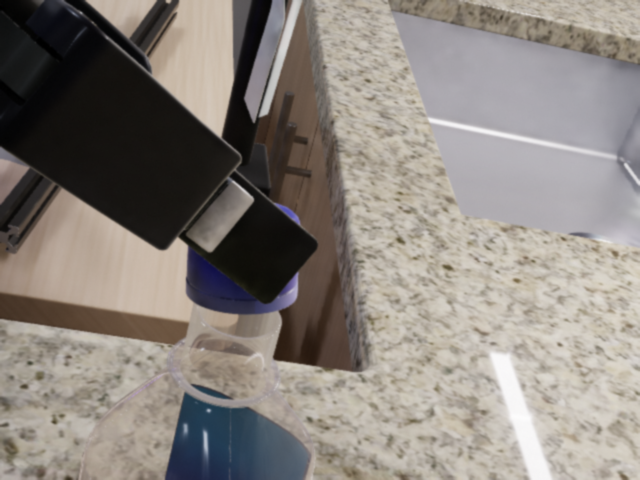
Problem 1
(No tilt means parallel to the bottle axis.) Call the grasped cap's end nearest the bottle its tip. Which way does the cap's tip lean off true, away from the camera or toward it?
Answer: Toward
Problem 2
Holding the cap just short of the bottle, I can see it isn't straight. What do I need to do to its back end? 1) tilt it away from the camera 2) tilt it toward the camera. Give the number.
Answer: 2
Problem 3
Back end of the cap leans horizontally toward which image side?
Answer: Left
